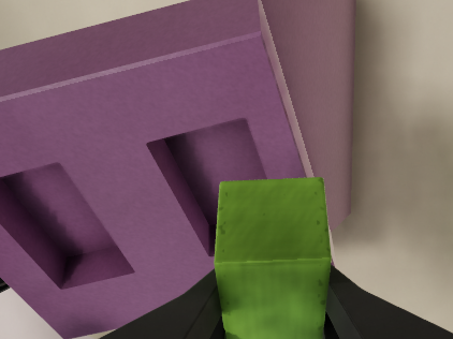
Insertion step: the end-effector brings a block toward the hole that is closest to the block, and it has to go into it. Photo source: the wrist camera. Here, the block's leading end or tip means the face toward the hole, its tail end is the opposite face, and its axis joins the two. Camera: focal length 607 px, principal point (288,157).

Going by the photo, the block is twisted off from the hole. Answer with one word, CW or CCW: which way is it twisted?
CW
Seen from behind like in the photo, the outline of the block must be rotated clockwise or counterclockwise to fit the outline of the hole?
counterclockwise
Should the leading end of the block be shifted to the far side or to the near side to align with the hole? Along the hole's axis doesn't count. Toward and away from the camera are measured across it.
Far side
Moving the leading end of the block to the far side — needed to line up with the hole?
Yes
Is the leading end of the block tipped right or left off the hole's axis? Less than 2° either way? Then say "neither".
Right
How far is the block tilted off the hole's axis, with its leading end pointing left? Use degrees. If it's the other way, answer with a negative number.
-4
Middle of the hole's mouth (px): (225,195)
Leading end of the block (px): (273,244)
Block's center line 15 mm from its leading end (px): (274,286)
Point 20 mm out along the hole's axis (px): (226,238)
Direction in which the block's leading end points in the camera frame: [-0.03, -0.70, 0.71]
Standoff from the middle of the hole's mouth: 0.0352 m
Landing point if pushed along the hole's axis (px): (266,164)
